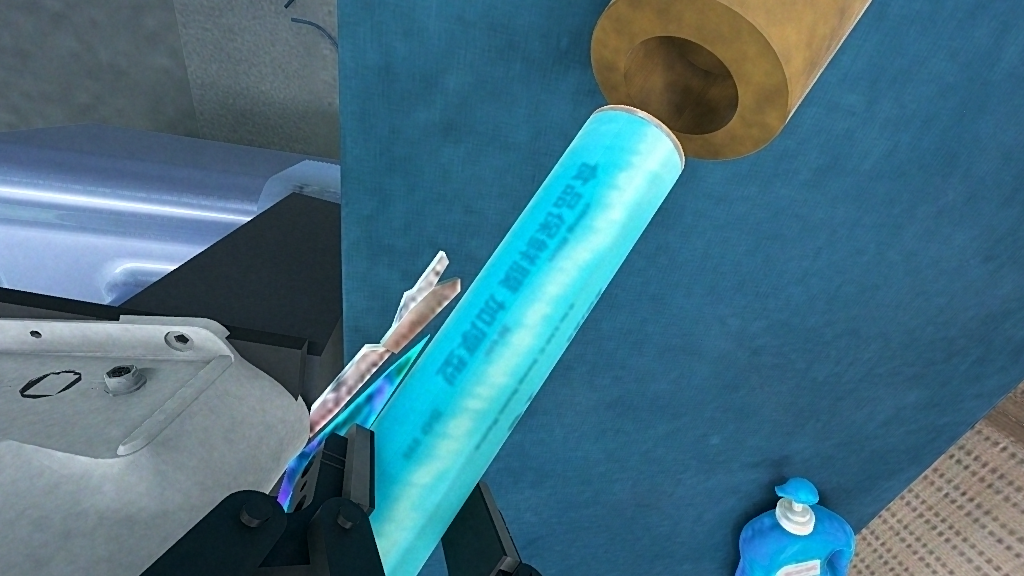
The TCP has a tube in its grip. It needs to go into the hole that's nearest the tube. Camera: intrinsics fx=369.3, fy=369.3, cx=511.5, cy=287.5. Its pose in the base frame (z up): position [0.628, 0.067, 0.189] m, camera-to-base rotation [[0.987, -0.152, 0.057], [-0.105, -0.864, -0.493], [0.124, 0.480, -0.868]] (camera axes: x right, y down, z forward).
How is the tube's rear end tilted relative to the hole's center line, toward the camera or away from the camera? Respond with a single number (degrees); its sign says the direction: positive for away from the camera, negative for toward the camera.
-4
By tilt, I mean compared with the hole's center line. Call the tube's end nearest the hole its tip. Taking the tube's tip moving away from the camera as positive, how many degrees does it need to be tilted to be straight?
-4°
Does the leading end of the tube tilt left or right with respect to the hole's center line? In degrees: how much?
left, 1°
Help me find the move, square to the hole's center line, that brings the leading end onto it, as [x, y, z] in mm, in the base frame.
[-0.1, 5.1, 9.0]
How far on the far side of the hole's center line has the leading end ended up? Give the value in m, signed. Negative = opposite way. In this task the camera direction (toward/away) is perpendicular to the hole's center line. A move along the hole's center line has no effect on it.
+0.0103
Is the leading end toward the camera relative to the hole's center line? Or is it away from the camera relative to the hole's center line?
away
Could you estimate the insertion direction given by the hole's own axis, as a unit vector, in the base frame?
[0.70, 0.63, -0.34]
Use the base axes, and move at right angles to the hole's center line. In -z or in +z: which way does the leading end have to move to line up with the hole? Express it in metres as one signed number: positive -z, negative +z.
-0.0090
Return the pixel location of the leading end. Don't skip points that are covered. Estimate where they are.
(635, 144)
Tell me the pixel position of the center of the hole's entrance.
(676, 90)
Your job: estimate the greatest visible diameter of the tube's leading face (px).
107 px
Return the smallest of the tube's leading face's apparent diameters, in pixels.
65 px
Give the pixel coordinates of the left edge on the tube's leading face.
(591, 116)
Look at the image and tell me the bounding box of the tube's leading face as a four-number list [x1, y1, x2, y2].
[589, 101, 686, 180]
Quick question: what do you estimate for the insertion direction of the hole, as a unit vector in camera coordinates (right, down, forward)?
[0.58, -0.81, 0.03]
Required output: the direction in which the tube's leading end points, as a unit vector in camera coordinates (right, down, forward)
[0.57, -0.82, 0.11]
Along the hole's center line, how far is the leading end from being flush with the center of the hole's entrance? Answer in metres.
0.0198 m
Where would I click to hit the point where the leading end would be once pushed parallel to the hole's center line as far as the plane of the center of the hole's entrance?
(663, 104)
